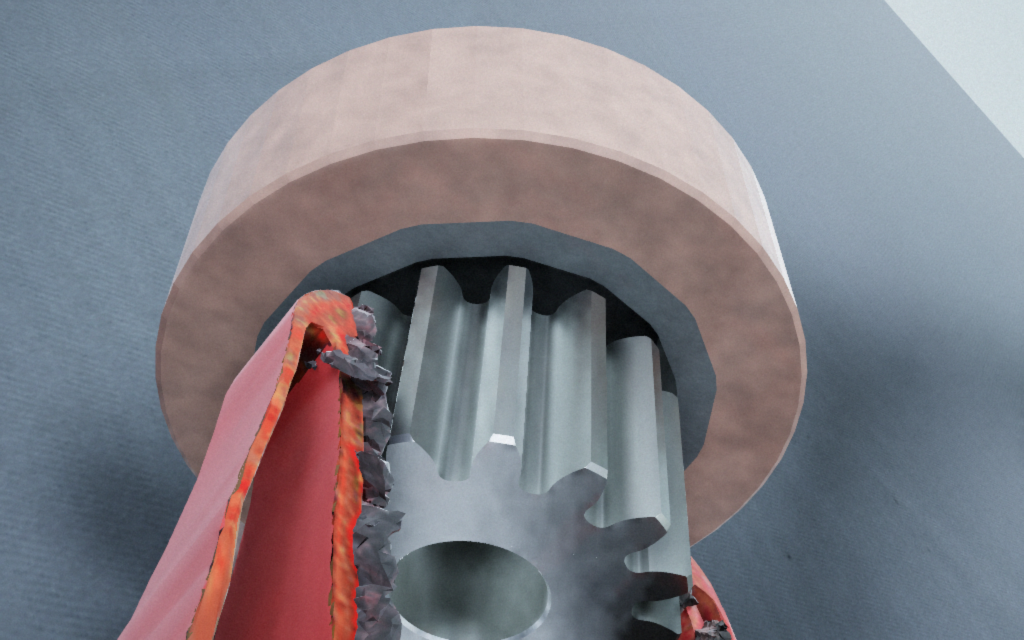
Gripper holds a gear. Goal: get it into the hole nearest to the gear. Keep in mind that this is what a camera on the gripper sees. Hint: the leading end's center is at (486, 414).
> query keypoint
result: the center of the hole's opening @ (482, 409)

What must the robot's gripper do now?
Swing the gear's rear end 3.5° right, pivoting on its leading end. Shift the gear 3.3 mm away from the camera. Then slide it straight in.

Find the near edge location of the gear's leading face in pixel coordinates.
(488, 260)

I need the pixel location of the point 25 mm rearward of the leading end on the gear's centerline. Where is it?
(467, 595)

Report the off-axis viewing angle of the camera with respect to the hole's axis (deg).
44.7°

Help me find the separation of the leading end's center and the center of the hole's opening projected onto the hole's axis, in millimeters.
4.2 mm

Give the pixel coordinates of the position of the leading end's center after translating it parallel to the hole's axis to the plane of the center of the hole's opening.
(486, 388)

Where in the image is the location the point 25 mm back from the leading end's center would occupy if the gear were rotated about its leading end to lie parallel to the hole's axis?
(483, 600)
